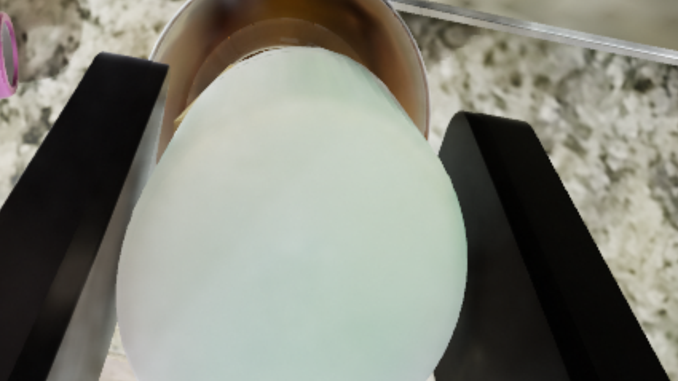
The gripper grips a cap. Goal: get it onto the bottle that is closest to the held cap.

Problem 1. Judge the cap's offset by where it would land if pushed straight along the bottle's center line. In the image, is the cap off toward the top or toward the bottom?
Bottom

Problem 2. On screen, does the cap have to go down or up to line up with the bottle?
Up

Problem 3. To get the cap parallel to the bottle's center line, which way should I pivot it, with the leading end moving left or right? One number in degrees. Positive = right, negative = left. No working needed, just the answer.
5

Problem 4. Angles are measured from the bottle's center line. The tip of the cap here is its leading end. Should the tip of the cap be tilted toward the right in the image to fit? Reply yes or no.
yes

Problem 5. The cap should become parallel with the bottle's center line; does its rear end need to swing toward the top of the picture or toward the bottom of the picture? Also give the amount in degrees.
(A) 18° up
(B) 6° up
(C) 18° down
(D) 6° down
B

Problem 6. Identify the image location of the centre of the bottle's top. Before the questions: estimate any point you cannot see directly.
(266, 159)

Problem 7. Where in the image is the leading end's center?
(292, 172)

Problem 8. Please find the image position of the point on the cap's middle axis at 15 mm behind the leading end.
(301, 221)

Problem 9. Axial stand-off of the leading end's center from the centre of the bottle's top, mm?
Unclear when looking along the axis: about 0 to 11 mm. A side view would help.

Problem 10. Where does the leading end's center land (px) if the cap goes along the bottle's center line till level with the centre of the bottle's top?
(293, 166)

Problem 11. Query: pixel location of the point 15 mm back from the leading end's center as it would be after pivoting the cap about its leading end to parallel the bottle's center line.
(288, 205)
